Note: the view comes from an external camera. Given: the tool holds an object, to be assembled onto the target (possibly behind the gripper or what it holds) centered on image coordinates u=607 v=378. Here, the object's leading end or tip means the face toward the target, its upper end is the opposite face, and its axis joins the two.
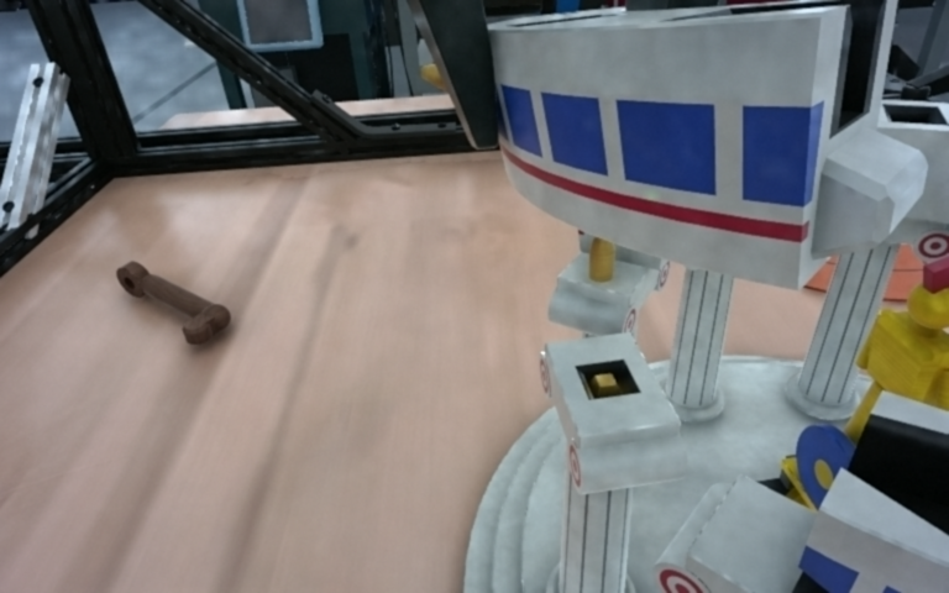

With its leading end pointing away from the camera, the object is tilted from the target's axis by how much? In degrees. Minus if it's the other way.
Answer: -8
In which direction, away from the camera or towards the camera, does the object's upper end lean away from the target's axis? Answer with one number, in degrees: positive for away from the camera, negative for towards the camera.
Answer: +8
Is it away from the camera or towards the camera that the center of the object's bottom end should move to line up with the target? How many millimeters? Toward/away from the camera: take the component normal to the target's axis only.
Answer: 1.7 mm towards
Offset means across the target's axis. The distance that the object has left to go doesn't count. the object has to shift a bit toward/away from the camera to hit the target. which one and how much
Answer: toward, 1.7 mm
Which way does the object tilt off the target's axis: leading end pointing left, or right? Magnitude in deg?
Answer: 4° right
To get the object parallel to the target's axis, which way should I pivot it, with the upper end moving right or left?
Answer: Right
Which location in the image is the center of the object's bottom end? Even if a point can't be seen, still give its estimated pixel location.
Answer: (616, 176)
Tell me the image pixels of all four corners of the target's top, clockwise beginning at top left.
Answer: (542, 342), (630, 330), (684, 421), (578, 438)
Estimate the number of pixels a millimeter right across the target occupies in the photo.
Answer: 4.5
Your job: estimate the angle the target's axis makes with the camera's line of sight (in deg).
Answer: 49
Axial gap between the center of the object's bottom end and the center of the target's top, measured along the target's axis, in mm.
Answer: 48.6 mm
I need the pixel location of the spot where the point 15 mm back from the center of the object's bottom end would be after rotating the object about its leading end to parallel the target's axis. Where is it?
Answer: (621, 96)
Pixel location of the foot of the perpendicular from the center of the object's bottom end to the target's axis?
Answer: (621, 180)
